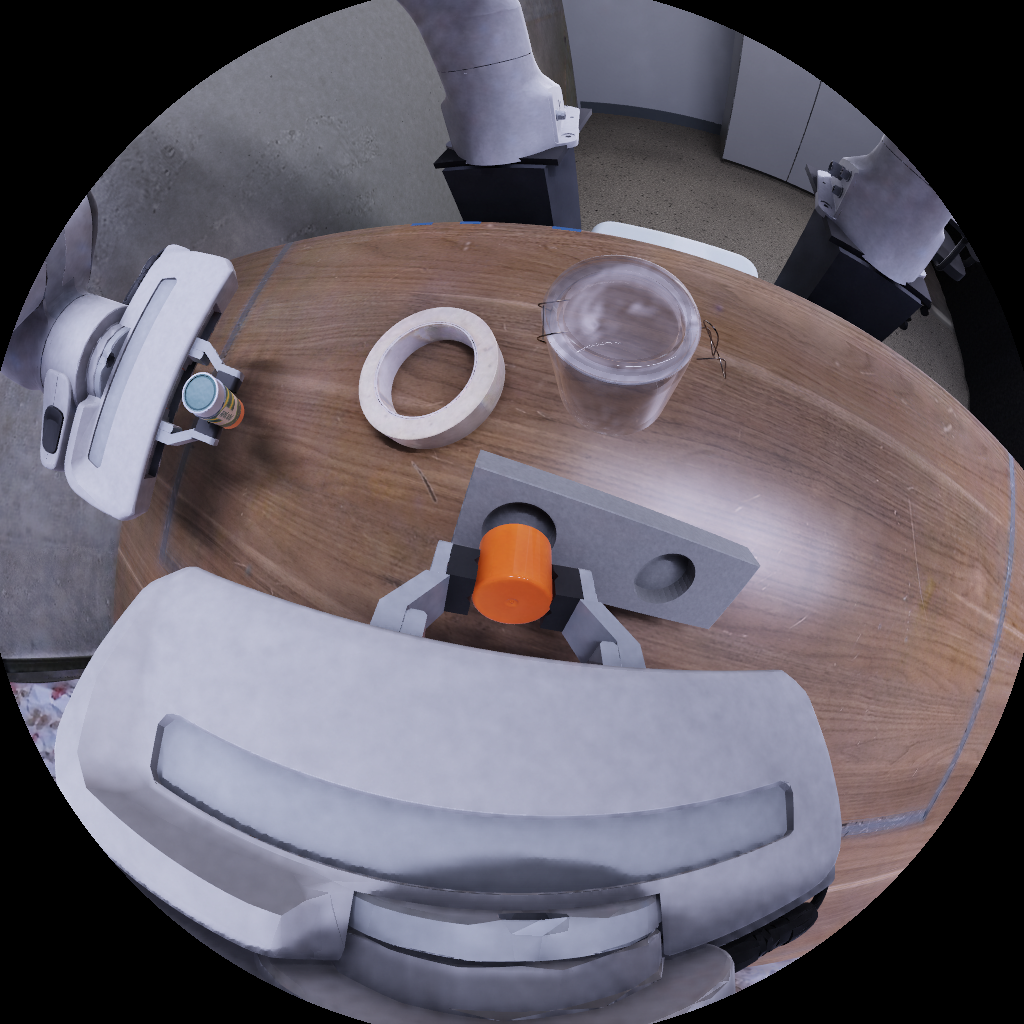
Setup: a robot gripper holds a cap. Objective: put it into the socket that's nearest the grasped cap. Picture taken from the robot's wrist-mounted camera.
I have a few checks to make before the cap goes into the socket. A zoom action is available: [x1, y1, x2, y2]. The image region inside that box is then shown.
[450, 440, 640, 630]
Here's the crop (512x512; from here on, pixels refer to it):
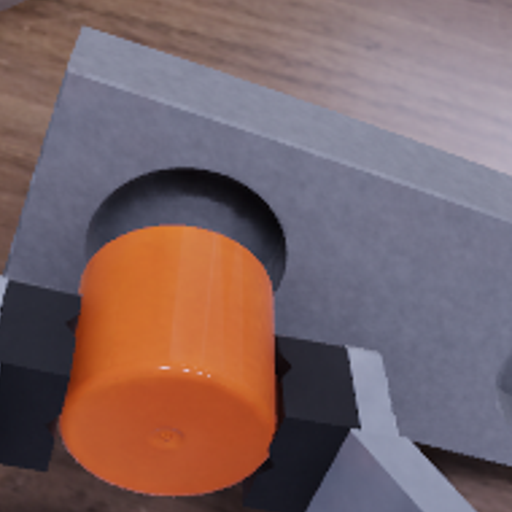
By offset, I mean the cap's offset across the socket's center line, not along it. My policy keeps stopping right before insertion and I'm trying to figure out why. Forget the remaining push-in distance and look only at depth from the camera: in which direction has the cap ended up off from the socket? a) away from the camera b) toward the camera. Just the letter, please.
b
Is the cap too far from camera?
No
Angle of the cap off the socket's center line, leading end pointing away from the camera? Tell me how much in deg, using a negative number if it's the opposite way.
-8.7
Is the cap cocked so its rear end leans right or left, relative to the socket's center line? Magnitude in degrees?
0.8° right
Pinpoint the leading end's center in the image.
[176, 297]
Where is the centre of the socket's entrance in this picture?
[185, 256]
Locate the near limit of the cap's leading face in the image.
[182, 225]
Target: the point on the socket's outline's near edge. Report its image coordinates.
[192, 168]
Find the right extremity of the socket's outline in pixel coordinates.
[286, 264]
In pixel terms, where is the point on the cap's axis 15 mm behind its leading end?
[170, 381]
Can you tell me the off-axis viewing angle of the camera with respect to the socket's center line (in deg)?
34.2
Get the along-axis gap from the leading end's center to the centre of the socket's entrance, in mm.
15
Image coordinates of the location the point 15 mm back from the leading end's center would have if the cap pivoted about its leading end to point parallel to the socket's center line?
[169, 368]
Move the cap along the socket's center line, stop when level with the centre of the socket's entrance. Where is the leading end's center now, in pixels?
[181, 238]
